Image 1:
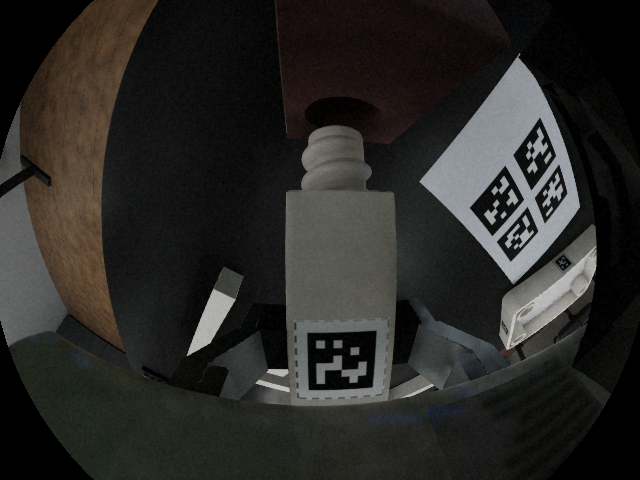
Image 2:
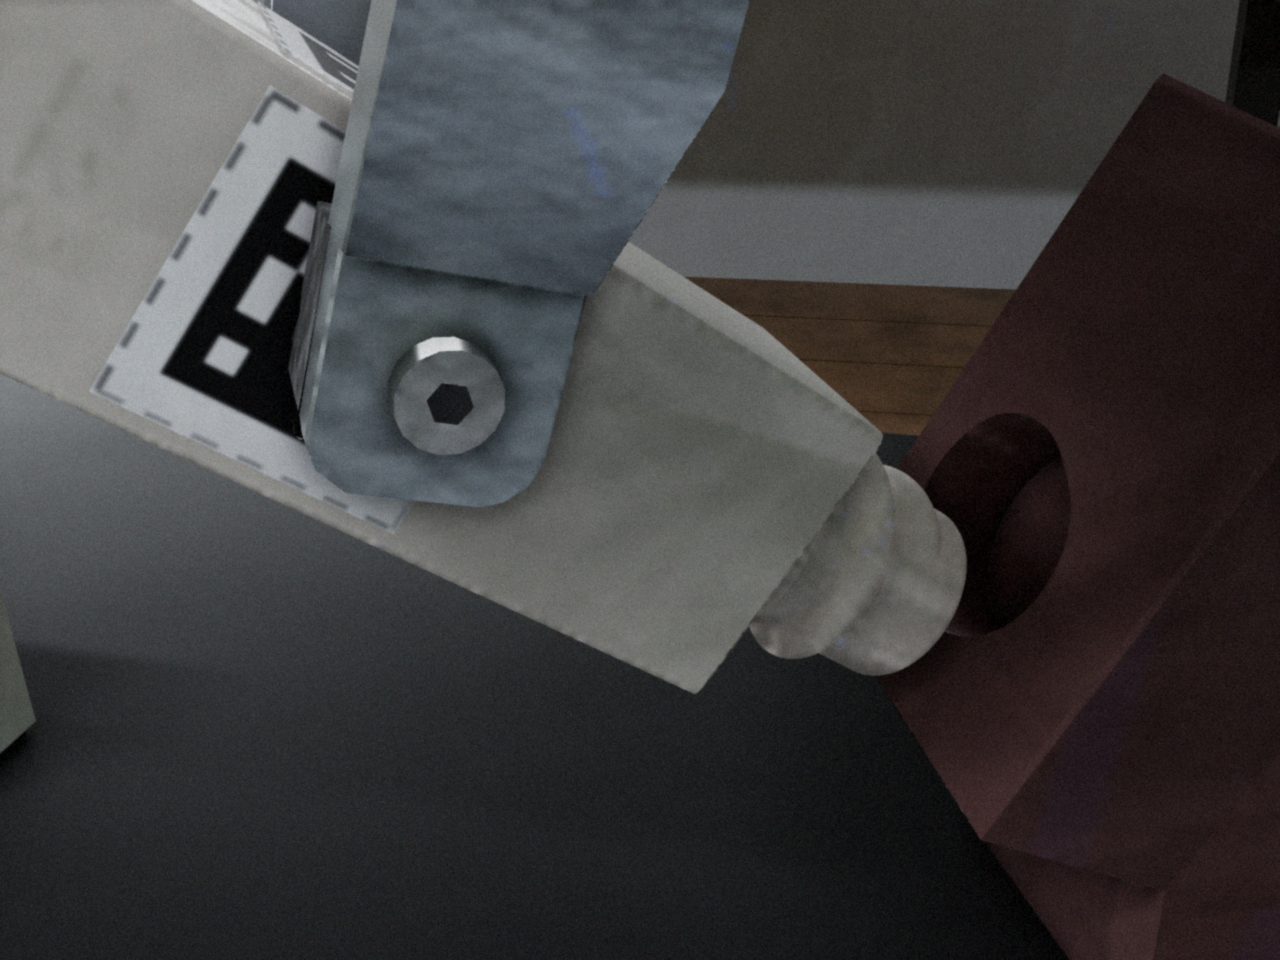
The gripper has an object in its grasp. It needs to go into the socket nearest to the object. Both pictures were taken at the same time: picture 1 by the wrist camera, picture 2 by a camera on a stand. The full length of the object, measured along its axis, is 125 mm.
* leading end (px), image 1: (335, 138)
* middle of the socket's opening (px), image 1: (343, 115)
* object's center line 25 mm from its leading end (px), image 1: (337, 201)
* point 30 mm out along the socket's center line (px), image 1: (345, 202)
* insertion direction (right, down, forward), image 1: [0.00, -1.00, -0.06]
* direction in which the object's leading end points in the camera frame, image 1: [-0.01, -1.00, 0.07]
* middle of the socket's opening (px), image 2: (988, 521)
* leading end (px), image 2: (899, 592)
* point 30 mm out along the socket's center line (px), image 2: (773, 432)
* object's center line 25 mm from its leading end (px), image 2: (734, 501)
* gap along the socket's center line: 4.0 mm
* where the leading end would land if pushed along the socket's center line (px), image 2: (925, 602)
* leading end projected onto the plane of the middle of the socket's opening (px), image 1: (335, 129)
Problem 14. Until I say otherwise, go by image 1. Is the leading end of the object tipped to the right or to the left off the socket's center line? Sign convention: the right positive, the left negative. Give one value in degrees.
-1
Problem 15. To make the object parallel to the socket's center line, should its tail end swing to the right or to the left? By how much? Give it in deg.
1° left
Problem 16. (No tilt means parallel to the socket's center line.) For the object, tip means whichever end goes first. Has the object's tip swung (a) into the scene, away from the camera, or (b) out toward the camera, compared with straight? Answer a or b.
a
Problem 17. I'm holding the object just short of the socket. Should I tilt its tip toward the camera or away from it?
Toward the camera.
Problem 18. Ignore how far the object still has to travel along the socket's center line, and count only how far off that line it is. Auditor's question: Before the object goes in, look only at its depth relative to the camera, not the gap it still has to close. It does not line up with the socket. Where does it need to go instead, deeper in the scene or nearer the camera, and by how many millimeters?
Nearer the camera, 11.7 mm
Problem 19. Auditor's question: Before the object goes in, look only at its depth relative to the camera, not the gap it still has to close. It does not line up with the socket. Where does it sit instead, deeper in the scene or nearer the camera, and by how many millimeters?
Deeper in the scene, 11.7 mm
